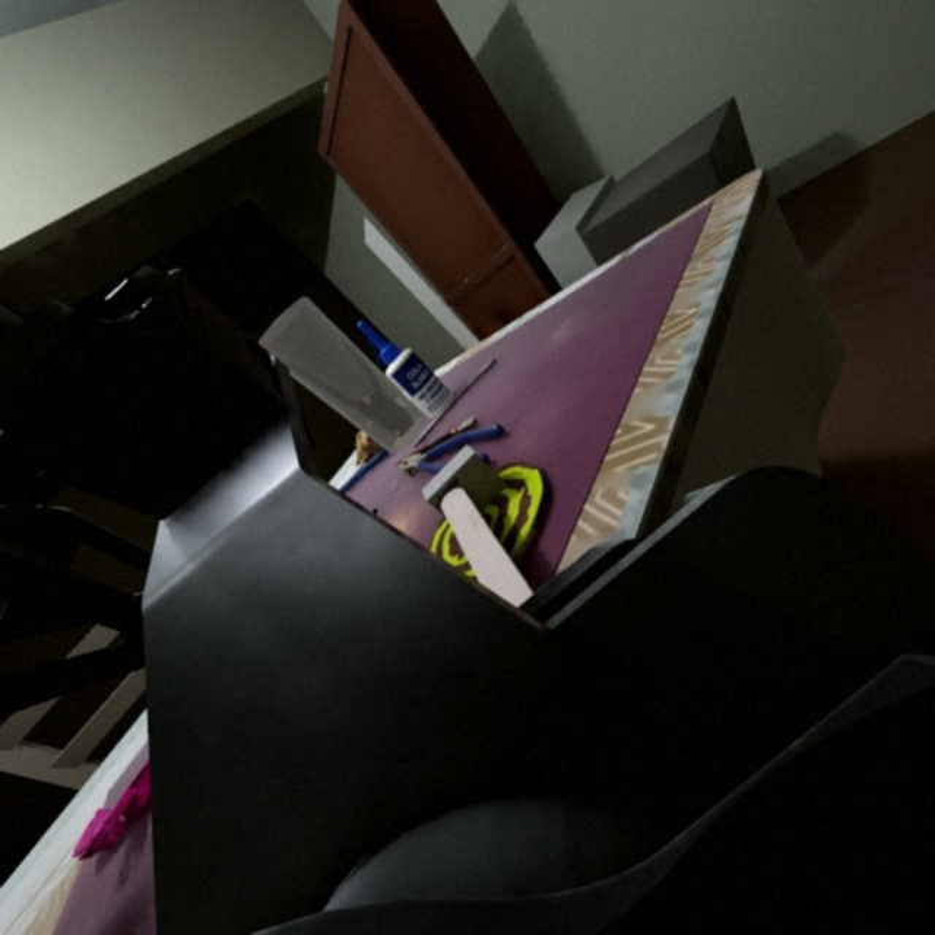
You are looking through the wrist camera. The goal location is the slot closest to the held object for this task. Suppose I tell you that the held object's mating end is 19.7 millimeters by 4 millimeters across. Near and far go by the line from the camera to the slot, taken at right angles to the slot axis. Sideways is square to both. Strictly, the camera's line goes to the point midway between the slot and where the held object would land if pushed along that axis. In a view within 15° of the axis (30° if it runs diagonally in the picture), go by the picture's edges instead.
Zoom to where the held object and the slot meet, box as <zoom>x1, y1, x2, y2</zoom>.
<zoom>390, 430, 540, 580</zoom>
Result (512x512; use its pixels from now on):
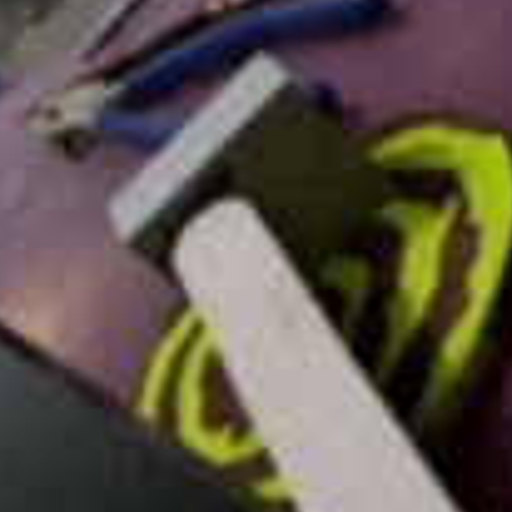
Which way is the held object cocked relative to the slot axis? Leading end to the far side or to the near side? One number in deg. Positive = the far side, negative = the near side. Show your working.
If it were straight, the held object would be seen about 26° from end-on
It's seen about 33° from end-on
Its rear end leans 33 - 26 = 7° to the far side, so its leading end points to the near side
Answer: -7
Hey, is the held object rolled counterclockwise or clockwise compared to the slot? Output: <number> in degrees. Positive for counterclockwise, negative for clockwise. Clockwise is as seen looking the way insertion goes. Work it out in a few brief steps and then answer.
Across its leading end, its midline runs from (185, 236) to (224, 203)
Matched to the slot, that would run from (186, 238) to (223, 202)
So it's rolled about 5° clockwise
Answer: -5
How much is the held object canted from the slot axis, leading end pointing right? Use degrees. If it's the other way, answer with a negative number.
0
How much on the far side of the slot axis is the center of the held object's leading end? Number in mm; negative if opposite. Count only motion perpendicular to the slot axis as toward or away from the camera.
2.3
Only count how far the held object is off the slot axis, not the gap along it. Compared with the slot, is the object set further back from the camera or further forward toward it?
Further back
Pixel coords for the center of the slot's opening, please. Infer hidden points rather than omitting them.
(198, 207)
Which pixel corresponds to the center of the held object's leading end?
(204, 220)
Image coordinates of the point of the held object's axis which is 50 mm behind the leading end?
(284, 357)
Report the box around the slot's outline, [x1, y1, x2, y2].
[154, 163, 242, 250]
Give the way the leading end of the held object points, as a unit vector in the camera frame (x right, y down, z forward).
[-0.32, -0.41, 0.86]
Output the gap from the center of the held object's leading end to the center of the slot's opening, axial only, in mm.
2.3 mm
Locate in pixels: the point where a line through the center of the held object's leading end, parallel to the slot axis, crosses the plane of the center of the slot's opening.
(202, 216)
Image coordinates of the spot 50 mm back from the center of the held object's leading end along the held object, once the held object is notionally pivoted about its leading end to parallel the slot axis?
(268, 331)
